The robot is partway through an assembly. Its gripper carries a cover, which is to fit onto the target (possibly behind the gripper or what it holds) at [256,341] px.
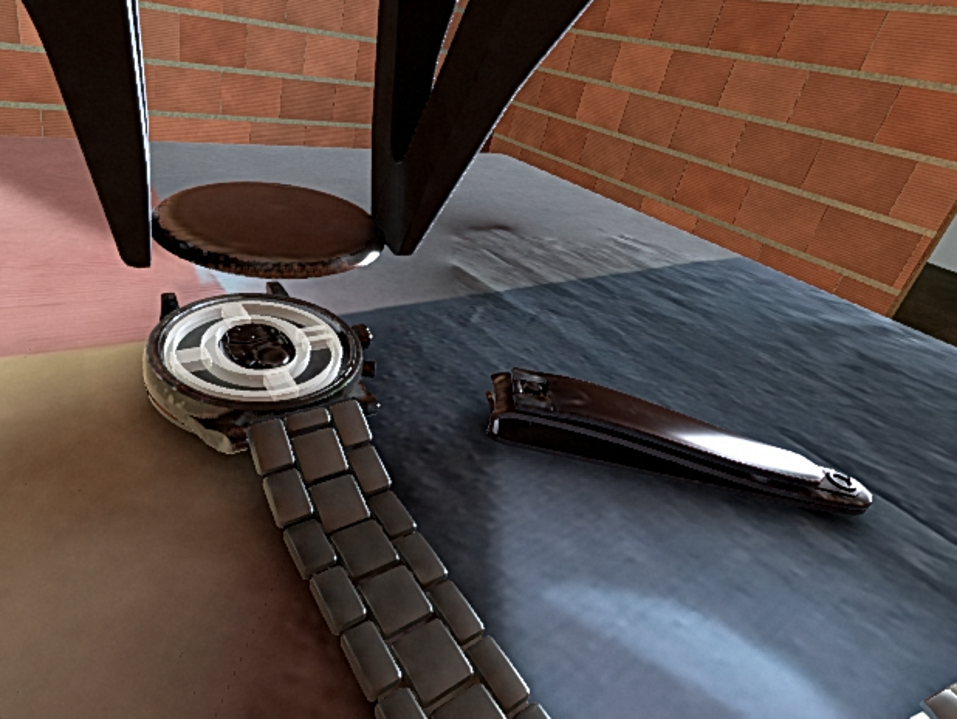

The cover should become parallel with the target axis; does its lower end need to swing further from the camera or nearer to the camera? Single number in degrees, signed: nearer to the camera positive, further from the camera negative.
1
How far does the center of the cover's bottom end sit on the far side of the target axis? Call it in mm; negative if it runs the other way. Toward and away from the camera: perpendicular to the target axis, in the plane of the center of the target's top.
-10
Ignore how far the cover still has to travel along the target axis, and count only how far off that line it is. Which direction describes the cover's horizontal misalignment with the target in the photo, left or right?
Right
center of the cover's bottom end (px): (271, 229)
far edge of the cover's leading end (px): (274, 192)
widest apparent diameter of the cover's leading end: 236 px
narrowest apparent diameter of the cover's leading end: 91 px
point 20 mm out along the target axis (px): (263, 254)
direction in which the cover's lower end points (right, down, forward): [-0.16, 0.89, 0.43]
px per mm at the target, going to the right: 4.9
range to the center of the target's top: 12.1 cm
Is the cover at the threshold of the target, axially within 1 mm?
no
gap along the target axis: 30 mm
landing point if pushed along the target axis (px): (260, 370)
